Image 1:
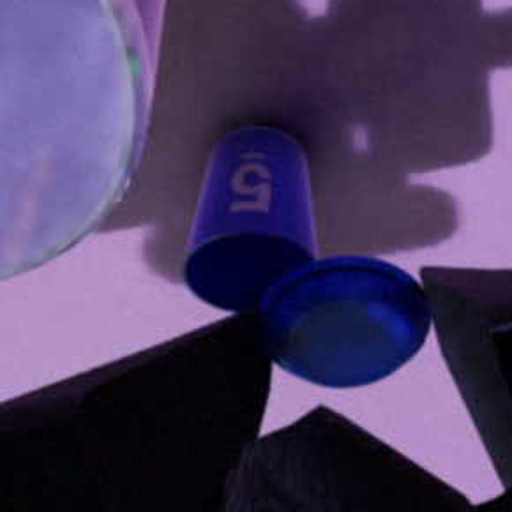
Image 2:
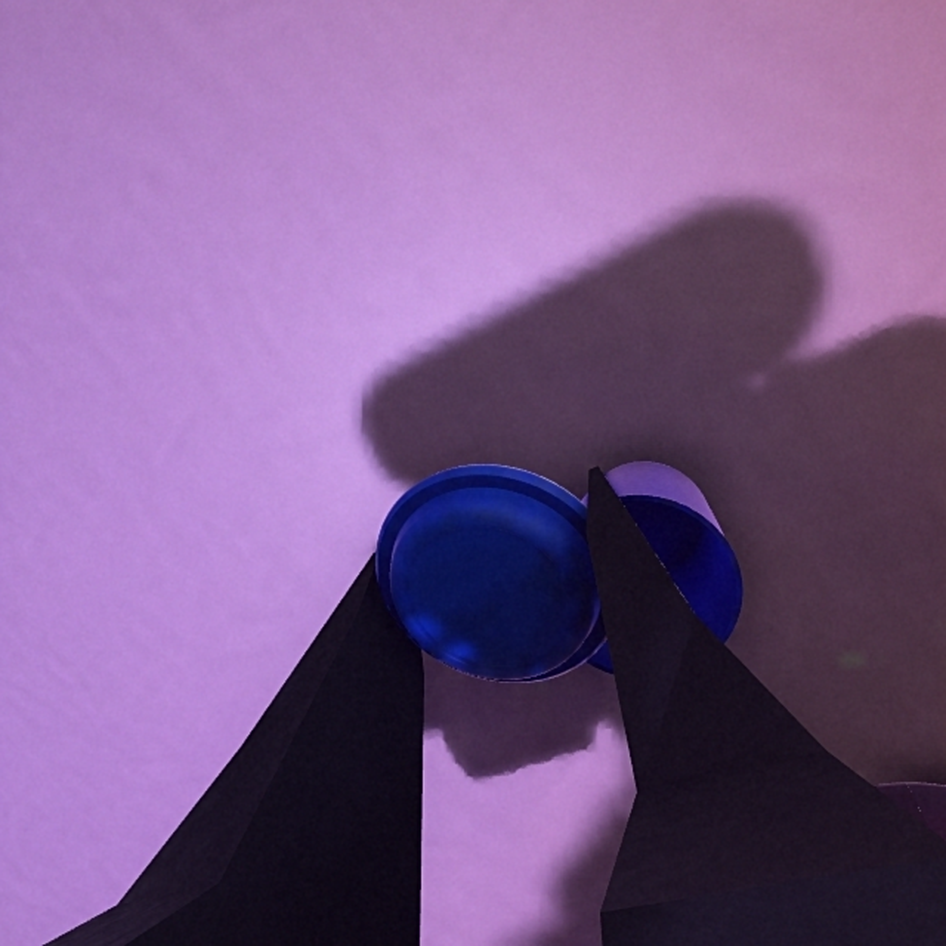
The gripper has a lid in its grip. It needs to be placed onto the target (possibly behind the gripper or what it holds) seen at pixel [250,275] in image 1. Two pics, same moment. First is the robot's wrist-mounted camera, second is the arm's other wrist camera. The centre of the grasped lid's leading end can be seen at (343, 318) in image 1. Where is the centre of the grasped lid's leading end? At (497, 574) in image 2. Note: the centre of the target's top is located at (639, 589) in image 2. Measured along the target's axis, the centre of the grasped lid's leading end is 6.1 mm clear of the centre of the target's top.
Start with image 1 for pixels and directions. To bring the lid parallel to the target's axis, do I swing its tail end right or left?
Left
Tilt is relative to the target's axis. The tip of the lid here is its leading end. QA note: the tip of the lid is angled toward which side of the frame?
Left
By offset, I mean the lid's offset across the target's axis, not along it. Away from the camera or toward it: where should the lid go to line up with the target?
Toward it
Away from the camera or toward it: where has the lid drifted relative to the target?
Away from it
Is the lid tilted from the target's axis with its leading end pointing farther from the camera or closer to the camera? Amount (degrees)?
Farther, 11°
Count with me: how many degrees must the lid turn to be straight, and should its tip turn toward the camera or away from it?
11 degrees, toward the camera.
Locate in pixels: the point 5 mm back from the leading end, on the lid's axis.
(345, 336)
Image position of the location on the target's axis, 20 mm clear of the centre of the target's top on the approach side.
(245, 359)
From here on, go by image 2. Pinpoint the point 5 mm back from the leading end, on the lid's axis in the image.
(490, 592)
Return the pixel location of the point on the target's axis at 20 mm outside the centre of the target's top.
(635, 647)
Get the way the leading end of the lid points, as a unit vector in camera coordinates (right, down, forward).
[0.24, -0.43, 0.87]
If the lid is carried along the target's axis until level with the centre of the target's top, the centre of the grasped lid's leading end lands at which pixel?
(504, 560)
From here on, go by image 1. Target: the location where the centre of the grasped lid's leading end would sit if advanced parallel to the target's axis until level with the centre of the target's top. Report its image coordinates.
(342, 294)
